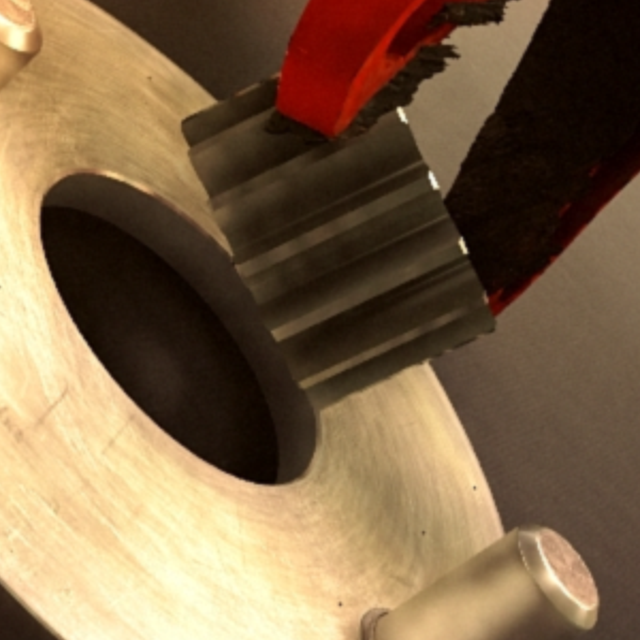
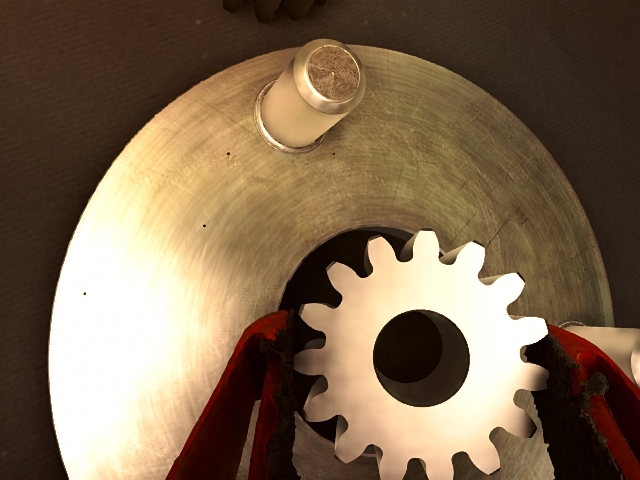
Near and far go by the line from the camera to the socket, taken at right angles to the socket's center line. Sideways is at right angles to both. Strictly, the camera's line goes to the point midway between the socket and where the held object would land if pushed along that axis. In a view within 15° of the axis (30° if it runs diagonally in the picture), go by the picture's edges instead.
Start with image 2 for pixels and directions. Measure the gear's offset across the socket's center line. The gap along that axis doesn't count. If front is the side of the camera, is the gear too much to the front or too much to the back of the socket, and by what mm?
Too much to the front, 1 mm.
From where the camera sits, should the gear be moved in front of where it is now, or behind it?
behind
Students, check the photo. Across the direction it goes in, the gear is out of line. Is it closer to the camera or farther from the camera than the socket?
Closer
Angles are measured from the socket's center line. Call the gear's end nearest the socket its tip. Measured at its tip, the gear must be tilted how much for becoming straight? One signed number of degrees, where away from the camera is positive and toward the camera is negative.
-23°
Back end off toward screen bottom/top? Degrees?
Toward screen bottom, 3°
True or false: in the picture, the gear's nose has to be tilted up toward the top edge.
False
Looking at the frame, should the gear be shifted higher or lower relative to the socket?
Higher
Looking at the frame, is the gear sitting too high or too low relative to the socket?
Too low
